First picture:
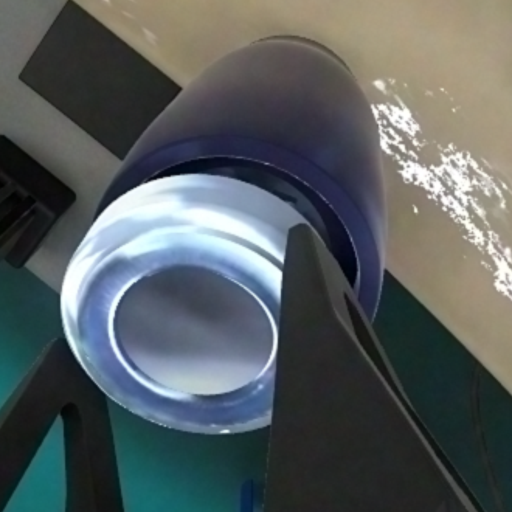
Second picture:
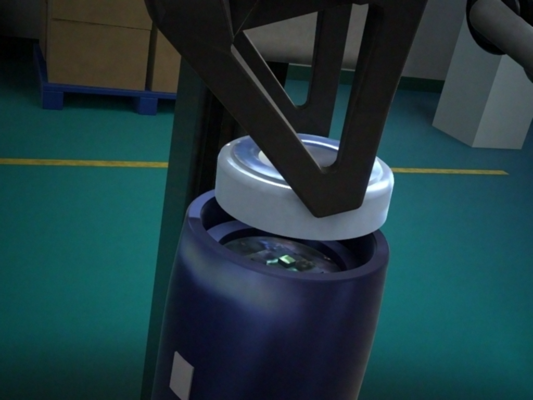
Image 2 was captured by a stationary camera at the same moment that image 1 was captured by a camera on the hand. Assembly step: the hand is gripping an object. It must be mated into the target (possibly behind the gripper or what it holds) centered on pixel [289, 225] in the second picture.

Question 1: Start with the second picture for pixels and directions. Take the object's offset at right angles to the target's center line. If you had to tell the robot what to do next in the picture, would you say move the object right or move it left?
I'd say move it left.
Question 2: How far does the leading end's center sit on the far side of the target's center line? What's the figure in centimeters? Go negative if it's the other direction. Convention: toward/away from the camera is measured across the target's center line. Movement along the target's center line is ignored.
+0.30
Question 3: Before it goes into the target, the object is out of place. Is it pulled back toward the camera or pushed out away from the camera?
Pushed out
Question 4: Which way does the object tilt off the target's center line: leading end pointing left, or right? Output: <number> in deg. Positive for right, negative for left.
+4
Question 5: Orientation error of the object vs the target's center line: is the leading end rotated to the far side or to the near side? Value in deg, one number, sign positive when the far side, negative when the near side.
+1
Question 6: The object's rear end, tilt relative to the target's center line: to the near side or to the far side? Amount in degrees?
near side, 1°
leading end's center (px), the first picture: (205, 297)
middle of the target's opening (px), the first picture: (228, 281)
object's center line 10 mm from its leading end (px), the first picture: (197, 323)
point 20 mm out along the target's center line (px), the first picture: (211, 328)
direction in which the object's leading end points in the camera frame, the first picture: [0.24, -0.54, 0.81]
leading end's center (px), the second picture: (300, 199)
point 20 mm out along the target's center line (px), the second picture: (300, 172)
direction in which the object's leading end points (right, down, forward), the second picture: [-0.11, 0.91, 0.41]
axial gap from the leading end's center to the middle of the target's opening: 0.95 cm
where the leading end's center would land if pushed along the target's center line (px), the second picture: (295, 223)
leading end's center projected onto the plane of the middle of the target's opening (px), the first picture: (213, 277)
